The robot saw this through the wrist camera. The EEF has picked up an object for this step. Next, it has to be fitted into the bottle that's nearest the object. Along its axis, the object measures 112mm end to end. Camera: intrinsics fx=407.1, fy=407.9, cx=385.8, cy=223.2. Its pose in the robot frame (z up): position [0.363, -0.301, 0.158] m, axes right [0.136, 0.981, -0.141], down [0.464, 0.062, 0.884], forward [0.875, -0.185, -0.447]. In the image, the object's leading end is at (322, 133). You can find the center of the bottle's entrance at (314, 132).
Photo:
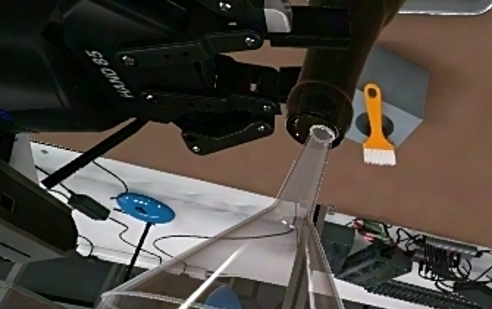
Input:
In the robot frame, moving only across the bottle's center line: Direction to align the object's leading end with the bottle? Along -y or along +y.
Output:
-y

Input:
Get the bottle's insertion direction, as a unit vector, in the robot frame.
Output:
[0.00, 0.00, -1.00]

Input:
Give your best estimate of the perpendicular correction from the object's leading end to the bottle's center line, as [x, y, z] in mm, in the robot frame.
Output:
[1.5, -5.0, 0.0]

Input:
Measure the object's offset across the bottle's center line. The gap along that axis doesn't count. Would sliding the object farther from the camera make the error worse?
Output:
No

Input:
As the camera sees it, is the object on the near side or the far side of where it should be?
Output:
the near side

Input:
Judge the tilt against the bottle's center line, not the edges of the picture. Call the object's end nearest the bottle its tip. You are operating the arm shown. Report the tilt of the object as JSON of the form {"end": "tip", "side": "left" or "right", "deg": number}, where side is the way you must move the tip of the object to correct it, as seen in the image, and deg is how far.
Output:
{"end": "tip", "side": "left", "deg": 5}

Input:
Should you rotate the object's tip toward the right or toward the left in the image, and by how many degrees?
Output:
Toward the left, 5°

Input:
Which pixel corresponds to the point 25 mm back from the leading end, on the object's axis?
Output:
(306, 175)

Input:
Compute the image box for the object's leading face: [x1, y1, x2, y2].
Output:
[310, 123, 335, 141]

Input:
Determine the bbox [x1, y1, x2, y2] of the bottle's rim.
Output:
[293, 117, 334, 145]

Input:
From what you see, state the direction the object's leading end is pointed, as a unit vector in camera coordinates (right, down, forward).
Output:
[0.22, -0.86, 0.46]

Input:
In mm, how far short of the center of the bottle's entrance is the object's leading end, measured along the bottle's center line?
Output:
1.7 mm

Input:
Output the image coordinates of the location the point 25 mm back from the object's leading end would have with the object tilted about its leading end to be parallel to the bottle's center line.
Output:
(311, 176)

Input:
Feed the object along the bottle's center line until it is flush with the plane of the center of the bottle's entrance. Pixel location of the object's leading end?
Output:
(323, 130)
